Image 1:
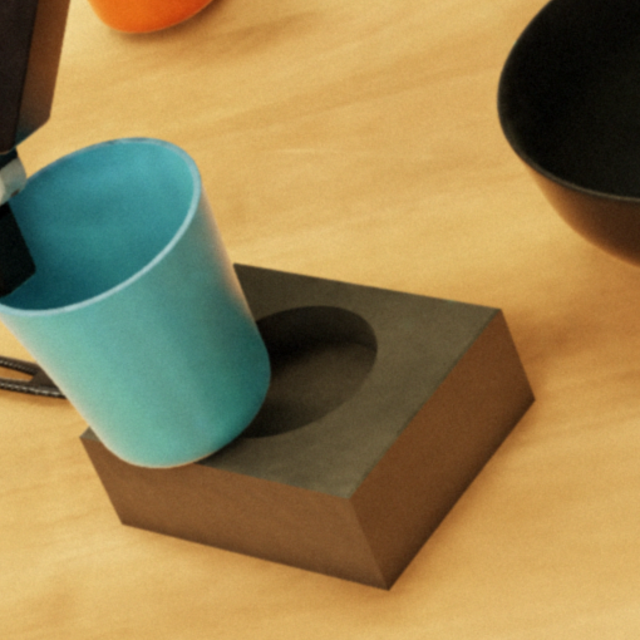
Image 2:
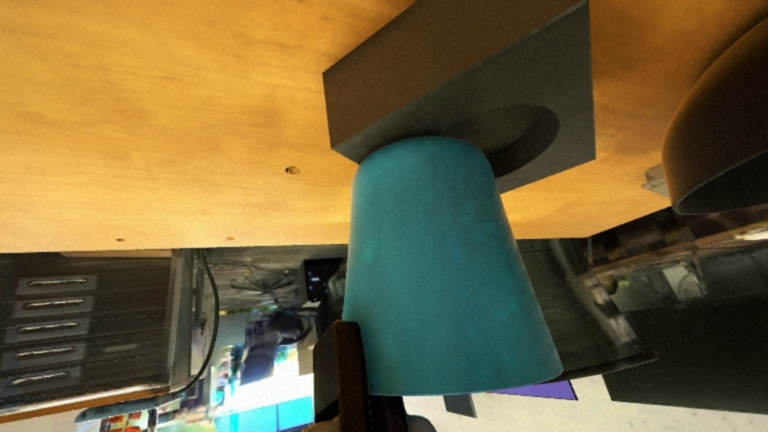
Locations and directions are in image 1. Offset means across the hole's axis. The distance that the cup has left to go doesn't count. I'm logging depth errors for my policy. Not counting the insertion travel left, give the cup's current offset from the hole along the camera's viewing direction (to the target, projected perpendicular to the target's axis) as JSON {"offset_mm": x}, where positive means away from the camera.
{"offset_mm": -1.9}

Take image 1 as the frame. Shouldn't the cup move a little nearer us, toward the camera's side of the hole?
No

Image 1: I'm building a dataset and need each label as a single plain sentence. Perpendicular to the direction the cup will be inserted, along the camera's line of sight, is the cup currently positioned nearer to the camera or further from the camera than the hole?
It is positioned nearer to the camera.

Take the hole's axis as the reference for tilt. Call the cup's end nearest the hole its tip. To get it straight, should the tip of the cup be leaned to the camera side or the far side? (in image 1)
Lean it 3° to the camera side.

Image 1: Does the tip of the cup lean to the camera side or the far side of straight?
It leans to the far side, by 3°.

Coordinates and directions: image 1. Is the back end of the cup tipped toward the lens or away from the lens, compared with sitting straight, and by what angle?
Toward the lens, 3°

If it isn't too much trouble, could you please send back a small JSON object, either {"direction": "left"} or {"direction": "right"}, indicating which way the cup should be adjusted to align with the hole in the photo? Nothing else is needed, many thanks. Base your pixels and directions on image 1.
{"direction": "right"}

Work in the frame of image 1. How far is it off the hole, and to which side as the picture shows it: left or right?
31.7 mm to the left

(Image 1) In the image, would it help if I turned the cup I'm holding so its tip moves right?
No

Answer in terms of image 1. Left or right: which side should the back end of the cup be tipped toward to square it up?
Right

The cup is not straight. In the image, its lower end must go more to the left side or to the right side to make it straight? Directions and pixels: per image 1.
left
